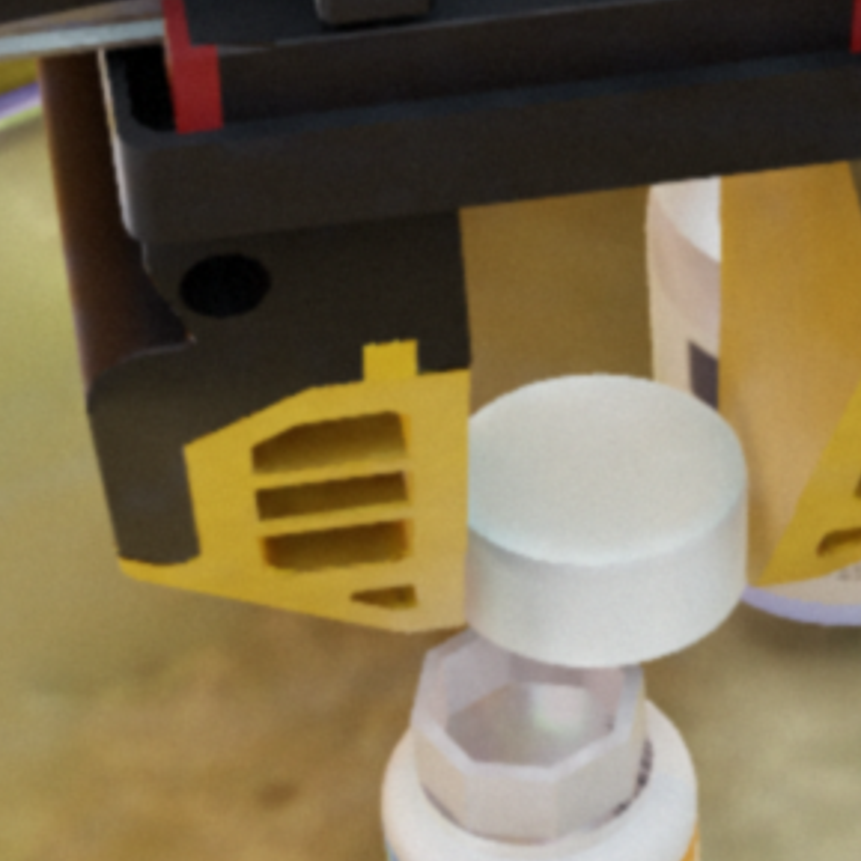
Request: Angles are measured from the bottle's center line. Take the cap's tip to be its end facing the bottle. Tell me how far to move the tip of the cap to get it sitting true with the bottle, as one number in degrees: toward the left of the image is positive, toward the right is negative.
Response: -2°

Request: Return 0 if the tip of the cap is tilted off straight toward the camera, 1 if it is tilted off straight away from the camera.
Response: 0

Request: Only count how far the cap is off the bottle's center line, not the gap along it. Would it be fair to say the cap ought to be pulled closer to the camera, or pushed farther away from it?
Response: pulled

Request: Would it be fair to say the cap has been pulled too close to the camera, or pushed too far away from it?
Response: pushed

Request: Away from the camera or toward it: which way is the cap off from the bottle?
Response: away

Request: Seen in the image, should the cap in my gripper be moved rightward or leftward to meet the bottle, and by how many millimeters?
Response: Leftward, 6 mm

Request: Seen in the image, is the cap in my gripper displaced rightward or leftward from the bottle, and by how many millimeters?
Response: Rightward, 6 mm
